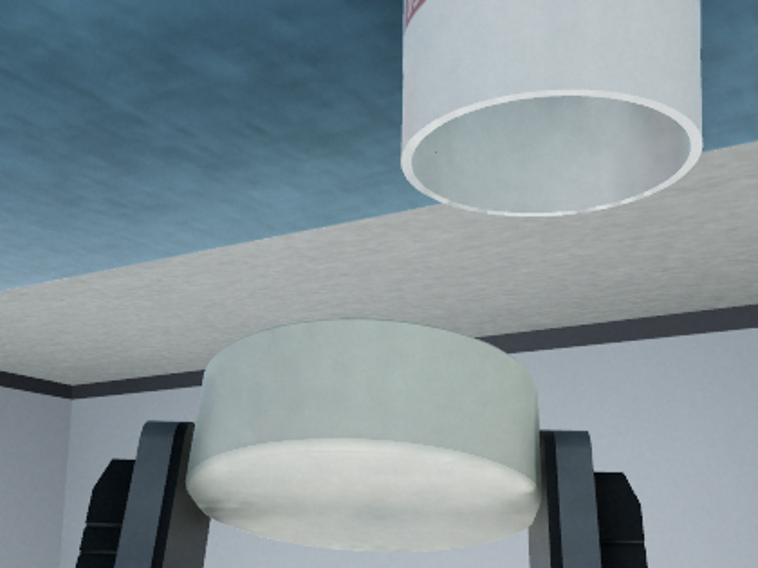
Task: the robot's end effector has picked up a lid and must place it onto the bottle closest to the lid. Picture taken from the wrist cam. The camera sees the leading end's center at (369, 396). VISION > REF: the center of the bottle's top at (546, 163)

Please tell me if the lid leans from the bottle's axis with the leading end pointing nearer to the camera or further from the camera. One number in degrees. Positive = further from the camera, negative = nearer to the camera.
13.9
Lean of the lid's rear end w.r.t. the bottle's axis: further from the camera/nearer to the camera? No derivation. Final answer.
nearer
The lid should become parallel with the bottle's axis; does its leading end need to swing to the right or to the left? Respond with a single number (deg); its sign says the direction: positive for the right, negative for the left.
0.2
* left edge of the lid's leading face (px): (208, 394)
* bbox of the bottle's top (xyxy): [400, 89, 703, 216]
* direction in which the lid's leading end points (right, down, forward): [0.05, -0.93, 0.37]
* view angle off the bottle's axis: 66.1 degrees
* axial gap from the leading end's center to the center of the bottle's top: 0.040 m
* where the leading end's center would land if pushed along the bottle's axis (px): (376, 159)
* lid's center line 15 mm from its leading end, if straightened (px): (366, 489)
